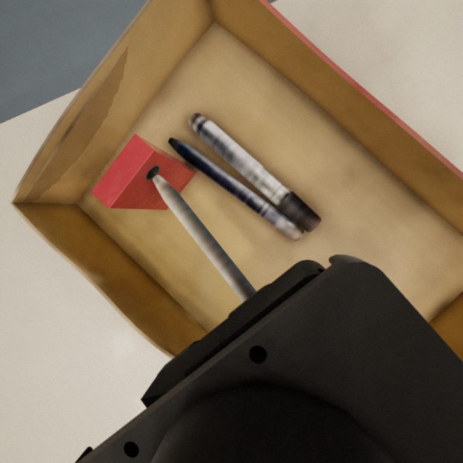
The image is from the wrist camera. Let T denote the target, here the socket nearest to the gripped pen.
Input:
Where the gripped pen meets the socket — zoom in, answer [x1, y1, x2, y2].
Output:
[130, 130, 230, 230]
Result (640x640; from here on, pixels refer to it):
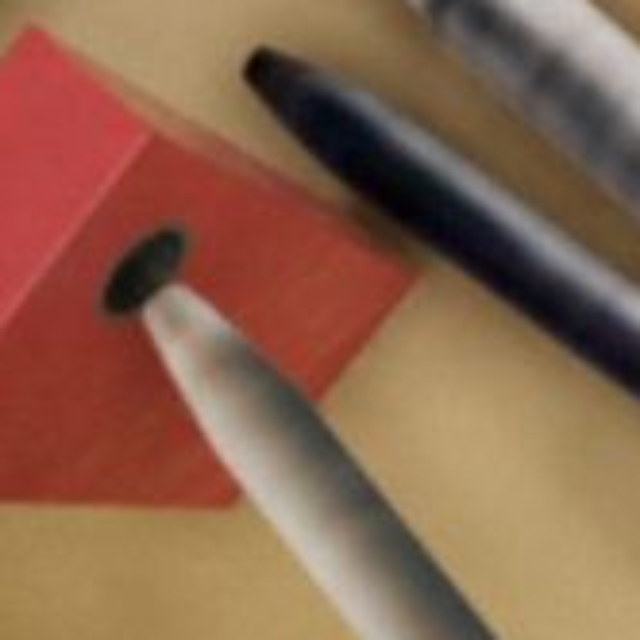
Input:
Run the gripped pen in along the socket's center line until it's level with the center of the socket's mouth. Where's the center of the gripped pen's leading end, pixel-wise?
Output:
(148,288)
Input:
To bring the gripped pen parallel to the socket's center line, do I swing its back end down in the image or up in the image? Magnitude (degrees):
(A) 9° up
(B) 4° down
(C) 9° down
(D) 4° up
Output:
A
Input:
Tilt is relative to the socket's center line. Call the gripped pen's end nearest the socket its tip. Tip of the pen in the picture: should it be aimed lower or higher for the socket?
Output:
lower
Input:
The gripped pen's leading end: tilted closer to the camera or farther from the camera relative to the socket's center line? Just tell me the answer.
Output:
farther
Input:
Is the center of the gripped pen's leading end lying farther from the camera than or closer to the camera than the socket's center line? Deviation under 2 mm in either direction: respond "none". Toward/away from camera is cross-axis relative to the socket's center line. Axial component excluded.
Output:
farther
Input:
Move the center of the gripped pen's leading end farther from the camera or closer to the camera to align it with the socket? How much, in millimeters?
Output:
closer, 3 mm
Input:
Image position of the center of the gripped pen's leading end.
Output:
(166,304)
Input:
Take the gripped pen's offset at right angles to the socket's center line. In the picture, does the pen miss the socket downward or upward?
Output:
It misses downward in the picture.
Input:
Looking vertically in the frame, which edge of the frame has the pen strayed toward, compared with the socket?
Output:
The bottom edge
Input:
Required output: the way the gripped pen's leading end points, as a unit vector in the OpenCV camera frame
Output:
[-0.62, -0.76, 0.18]
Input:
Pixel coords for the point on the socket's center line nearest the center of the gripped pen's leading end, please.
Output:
(161,288)
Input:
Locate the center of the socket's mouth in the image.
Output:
(144,272)
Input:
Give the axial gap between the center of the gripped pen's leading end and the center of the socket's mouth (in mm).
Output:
3 mm
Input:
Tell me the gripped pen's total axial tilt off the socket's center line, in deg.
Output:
12°
